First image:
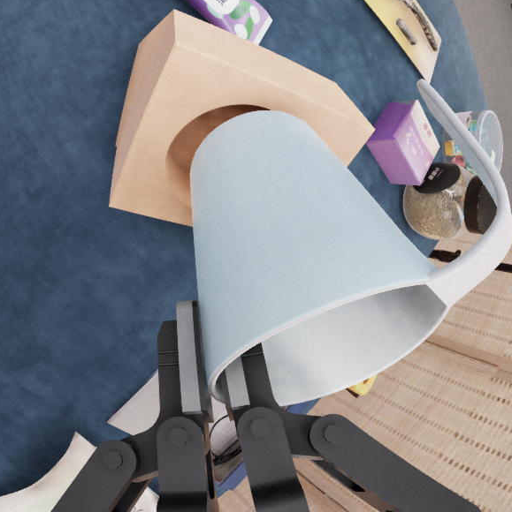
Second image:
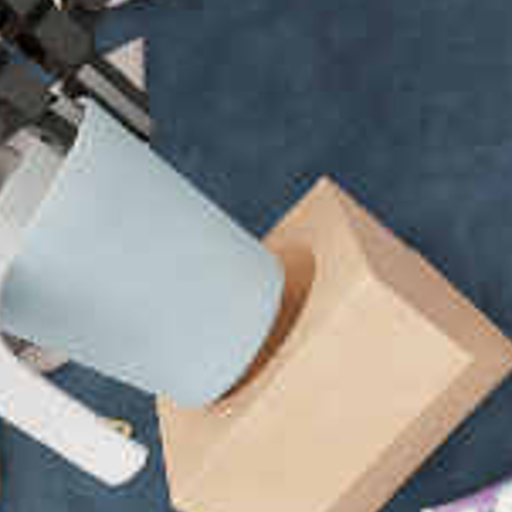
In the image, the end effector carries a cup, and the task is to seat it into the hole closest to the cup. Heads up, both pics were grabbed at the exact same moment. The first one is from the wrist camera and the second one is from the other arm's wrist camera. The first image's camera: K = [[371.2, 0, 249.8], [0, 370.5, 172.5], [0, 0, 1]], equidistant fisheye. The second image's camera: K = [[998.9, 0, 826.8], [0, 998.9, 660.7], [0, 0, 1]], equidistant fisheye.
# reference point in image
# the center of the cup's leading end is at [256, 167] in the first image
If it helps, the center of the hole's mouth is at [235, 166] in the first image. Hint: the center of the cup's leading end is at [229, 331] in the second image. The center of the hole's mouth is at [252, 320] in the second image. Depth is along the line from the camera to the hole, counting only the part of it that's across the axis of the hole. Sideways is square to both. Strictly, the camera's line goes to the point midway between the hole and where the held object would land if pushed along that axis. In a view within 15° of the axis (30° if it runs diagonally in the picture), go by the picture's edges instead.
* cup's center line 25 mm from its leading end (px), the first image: [270, 201]
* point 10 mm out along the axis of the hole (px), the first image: [238, 178]
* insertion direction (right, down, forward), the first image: [-0.20, -0.63, 0.75]
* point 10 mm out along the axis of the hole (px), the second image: [234, 307]
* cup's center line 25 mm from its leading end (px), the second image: [180, 301]
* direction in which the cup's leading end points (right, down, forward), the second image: [0.36, 0.24, 0.90]
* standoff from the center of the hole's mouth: 8 mm
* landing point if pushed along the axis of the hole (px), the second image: [245, 341]
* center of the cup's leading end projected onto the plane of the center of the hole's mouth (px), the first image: [253, 157]
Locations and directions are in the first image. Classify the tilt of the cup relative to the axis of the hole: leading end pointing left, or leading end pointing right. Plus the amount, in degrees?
3° left
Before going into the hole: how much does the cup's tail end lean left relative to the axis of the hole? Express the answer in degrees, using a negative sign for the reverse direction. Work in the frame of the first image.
-3
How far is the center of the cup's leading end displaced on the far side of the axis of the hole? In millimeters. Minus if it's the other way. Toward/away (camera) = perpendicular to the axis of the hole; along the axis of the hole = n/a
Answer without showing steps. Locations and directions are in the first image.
-2
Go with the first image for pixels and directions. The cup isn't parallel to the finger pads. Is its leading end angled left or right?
left
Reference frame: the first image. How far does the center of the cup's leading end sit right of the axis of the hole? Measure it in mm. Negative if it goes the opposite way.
10
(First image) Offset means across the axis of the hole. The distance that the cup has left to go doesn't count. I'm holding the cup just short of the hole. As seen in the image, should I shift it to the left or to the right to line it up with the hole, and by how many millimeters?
To the left, 10 mm
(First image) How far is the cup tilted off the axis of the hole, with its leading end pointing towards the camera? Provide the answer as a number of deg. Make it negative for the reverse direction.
-1
